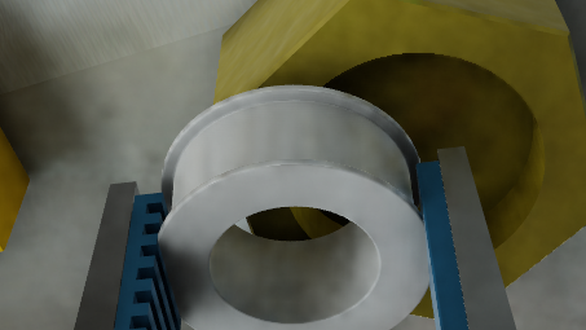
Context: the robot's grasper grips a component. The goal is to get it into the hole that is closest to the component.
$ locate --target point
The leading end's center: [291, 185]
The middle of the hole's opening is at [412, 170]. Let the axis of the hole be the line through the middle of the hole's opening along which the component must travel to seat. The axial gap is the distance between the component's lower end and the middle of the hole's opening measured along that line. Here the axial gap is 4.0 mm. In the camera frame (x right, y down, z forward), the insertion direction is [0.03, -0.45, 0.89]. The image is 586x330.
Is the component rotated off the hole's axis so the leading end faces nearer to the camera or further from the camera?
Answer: nearer
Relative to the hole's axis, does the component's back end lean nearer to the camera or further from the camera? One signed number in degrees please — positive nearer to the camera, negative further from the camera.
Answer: -11
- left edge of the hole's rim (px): [281, 178]
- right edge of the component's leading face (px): [422, 175]
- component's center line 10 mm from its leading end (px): [293, 237]
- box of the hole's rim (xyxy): [281, 52, 544, 276]
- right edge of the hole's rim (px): [545, 161]
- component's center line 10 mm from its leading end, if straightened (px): [291, 226]
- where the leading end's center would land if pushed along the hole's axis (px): [291, 170]
